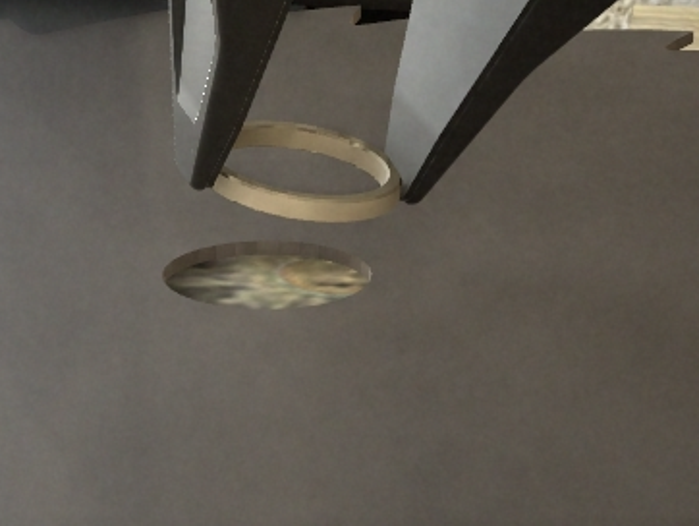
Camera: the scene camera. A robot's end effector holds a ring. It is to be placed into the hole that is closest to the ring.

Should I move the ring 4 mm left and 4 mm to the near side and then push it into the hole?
Not yet. Tilt the ring's back end 9 degrees left and 4 degrees to the far side, pivoting on its lower end. Then make that move, and push it straight in.
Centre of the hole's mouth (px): [266, 274]
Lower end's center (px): [297, 180]
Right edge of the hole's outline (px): [372, 273]
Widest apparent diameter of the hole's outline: 209 px
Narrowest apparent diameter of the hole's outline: 68 px
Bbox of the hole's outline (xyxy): [162, 240, 371, 309]
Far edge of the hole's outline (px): [267, 240]
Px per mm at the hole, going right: 6.9
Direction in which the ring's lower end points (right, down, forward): [-0.15, 0.93, 0.33]
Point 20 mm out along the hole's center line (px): [265, 142]
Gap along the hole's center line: 13 mm
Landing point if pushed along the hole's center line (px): [297, 264]
